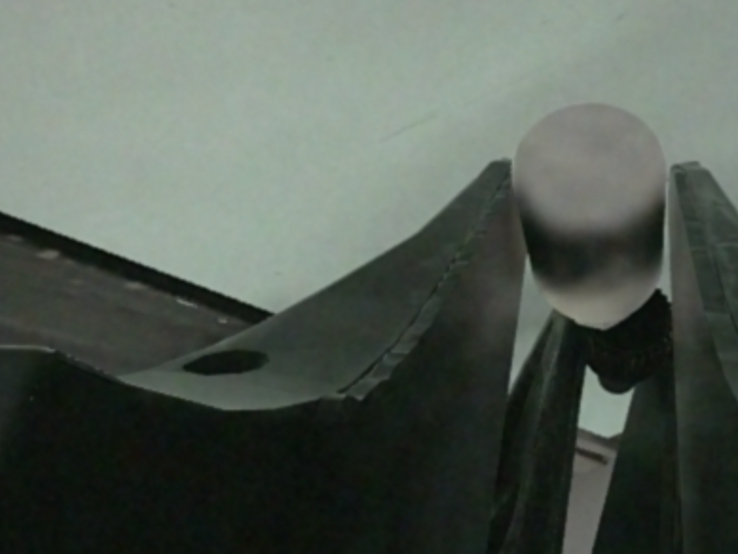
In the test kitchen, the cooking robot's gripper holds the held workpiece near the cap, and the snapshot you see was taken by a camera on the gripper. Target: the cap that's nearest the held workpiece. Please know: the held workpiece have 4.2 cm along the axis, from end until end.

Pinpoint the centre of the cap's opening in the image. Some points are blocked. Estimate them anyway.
(629, 314)
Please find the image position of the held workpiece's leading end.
(600, 295)
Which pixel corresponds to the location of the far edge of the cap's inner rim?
(634, 280)
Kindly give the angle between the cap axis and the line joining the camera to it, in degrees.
30.1°
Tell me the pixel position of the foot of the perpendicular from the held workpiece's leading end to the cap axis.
(631, 303)
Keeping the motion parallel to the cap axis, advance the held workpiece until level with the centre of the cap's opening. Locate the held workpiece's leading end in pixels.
(598, 307)
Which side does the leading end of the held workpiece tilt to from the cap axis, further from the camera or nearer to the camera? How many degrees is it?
further, 7.0°
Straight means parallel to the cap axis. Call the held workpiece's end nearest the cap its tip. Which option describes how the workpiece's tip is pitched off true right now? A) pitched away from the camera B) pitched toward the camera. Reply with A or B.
A
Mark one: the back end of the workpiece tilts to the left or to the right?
left
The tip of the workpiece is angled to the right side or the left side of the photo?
It is angled to the right side.
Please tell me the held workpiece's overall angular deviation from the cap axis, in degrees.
8.6°
